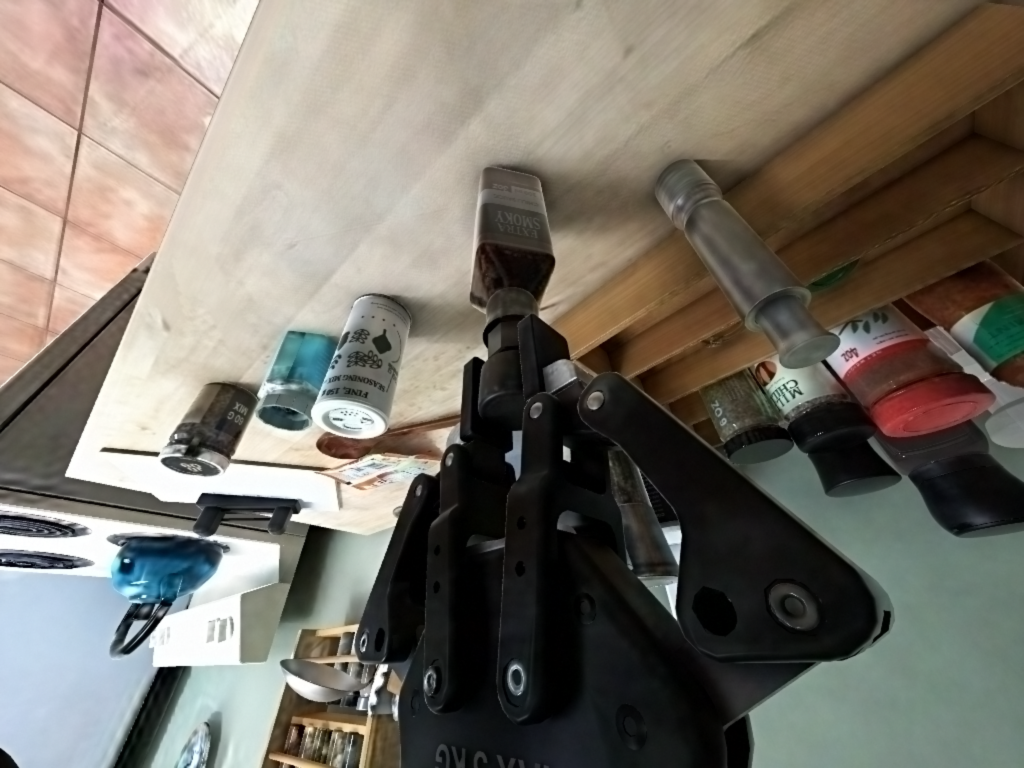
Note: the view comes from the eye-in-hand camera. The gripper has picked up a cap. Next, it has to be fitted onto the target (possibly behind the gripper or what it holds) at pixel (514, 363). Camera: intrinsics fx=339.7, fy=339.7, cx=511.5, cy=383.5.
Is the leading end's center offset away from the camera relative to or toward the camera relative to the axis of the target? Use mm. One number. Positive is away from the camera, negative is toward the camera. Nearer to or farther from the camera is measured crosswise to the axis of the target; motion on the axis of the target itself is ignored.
-2
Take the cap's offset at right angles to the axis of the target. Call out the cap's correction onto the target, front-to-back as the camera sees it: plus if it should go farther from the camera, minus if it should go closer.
+2 mm
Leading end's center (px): [515, 373]
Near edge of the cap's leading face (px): [513, 349]
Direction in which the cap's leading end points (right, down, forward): [-0.02, -0.78, 0.62]
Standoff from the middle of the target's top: 8 mm
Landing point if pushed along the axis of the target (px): [514, 359]
